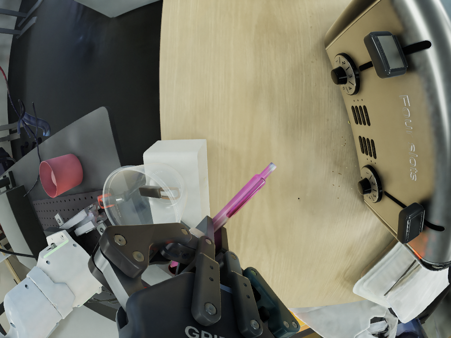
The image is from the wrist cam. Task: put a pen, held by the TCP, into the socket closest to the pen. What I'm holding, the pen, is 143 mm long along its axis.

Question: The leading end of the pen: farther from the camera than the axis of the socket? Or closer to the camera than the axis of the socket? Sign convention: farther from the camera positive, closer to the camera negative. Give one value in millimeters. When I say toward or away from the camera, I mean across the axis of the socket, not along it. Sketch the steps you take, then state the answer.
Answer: Leading end at [171, 266], socket at [173, 269]
Gap along the axis ≈ 3.4 mm
Pushed straight in, it lands at [169, 267]
Its miss has a component of 2.2 px closer to the camera
Scale that way ≈ 0.69 px/mm
Offset = 2.2 / 0.69 = 3.2 mm
Final answer: -3.2

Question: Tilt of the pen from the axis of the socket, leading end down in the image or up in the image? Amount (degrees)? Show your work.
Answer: Leading end at [171, 266]
50 mm back along its center line: [199, 240]
If it were straight, that would be at [199, 243]
The difference has a component of 2.0 px up in the image
At about 1.11 px/mm, that's 2.0 / 1.11 = 1.8 mm
Its back end leans asin(1.8 / 50) = 2° that way, so its leading end points down in the image
Final answer: down, 2°

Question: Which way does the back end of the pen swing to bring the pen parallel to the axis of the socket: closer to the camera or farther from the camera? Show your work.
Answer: If it were straight, the pen would be seen about 41° from end-on
It's seen about 45° from end-on
Its back end leans 45 - 41 = 4° farther from the camera, so its leading end points closer to the camera
Final answer: closer

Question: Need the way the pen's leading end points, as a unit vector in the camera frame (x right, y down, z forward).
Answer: [-0.65, 0.72, 0.23]
